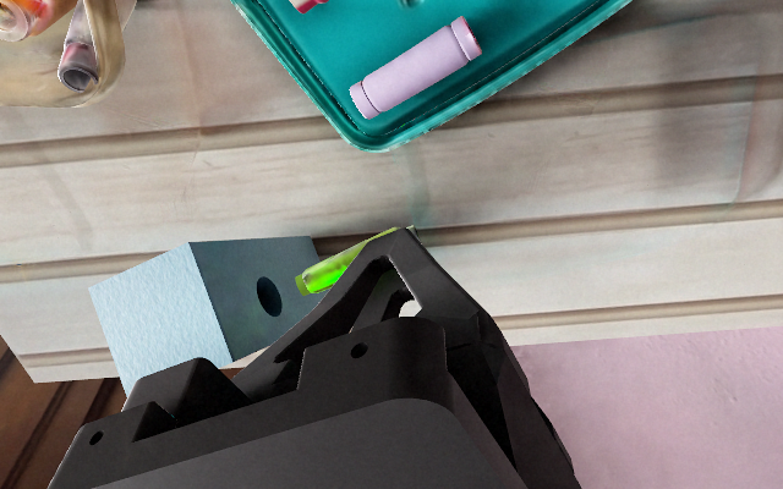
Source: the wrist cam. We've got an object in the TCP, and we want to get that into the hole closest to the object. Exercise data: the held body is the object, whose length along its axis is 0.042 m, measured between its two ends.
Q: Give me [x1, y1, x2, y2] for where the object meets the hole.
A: [200, 220, 370, 390]
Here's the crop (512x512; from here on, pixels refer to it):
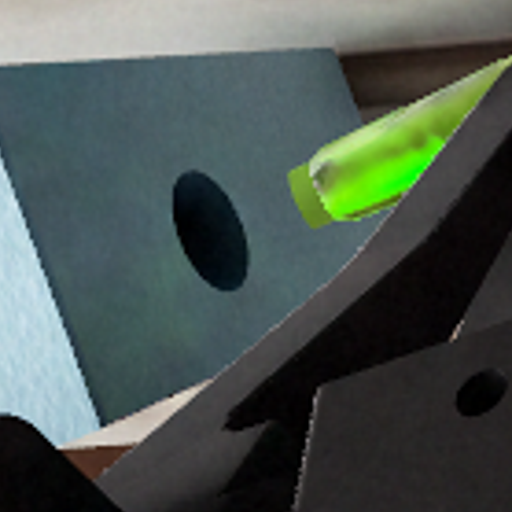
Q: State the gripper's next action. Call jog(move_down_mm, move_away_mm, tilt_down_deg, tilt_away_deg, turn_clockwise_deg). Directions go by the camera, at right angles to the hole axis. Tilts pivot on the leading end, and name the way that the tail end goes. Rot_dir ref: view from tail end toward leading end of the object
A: jog(-0.6, 6.3, 1, -10, 0)
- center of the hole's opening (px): (211, 231)
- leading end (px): (301, 200)
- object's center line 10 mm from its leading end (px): (385, 164)
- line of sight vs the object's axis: 74.9°
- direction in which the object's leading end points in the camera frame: [-0.92, 0.39, 0.09]
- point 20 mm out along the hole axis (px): (361, 169)
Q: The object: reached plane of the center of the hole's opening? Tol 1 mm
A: no
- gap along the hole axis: 14.8 mm
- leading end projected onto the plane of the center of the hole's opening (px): (188, 246)
